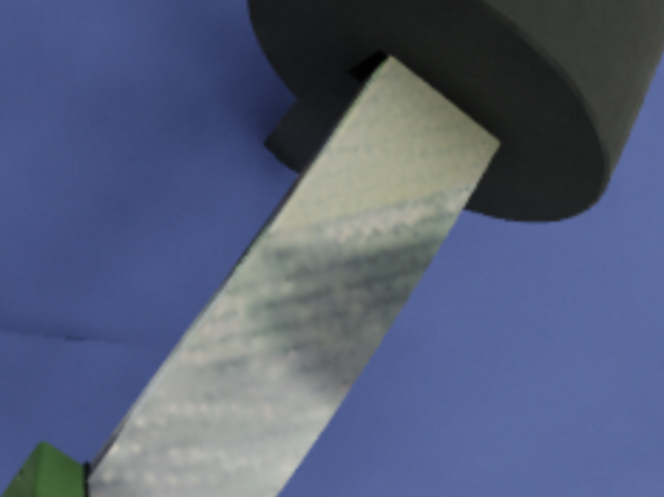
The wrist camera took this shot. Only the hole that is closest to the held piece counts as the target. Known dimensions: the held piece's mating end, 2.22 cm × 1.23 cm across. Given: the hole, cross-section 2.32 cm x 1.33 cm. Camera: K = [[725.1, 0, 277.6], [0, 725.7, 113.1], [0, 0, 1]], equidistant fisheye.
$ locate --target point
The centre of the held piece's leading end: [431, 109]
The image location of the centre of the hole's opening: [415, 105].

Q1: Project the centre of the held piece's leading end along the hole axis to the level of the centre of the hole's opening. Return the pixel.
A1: [432, 107]
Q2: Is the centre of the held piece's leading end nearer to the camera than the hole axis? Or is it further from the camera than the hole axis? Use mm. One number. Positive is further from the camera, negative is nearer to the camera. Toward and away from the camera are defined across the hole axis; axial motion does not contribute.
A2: -3
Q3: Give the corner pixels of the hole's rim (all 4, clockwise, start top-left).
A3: [346, 70], [379, 49], [487, 142], [445, 154]
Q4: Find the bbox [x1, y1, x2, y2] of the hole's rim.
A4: [346, 49, 487, 154]
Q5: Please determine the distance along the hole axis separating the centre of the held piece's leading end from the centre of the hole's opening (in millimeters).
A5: 0
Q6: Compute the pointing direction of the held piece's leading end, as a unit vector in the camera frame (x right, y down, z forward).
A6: [0.56, -0.76, 0.32]
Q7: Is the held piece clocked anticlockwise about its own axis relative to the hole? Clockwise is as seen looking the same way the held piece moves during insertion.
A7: yes
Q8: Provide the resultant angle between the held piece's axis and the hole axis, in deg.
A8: 1
